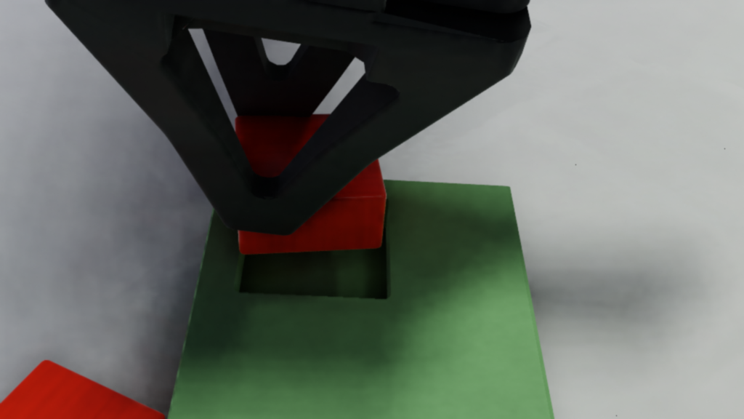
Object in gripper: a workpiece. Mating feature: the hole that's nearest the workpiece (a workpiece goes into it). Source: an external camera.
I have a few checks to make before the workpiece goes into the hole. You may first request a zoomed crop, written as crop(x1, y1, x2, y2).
crop(150, 100, 450, 400)
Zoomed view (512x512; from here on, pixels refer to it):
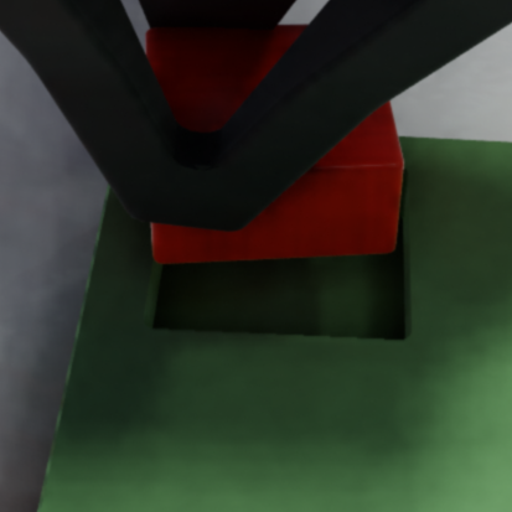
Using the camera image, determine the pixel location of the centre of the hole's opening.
(284, 241)
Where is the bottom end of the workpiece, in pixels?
(267, 181)
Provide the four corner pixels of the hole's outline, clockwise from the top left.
(171, 153), (407, 165), (411, 340), (141, 327)
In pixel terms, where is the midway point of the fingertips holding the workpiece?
(198, 124)
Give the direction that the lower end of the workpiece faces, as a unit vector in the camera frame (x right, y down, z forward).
[-0.06, 0.75, 0.66]
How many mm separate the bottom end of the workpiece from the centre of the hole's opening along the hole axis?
4 mm
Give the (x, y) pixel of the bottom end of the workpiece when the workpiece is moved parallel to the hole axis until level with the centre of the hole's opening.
(266, 203)
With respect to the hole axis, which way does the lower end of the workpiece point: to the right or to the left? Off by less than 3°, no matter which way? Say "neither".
neither
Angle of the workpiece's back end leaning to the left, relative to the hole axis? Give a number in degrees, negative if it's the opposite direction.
0
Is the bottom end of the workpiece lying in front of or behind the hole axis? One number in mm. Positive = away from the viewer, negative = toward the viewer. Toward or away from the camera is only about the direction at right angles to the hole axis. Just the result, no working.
+8
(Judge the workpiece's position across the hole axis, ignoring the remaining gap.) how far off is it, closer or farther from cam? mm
farther, 8 mm
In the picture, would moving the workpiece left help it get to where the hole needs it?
No
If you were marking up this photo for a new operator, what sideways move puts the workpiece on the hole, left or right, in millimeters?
Right, 2 mm
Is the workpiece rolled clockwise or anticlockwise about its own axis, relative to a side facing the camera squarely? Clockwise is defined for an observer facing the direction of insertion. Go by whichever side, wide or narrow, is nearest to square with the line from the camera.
anticlockwise
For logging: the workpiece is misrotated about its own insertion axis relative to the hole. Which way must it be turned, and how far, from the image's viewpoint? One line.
clockwise 8 degrees
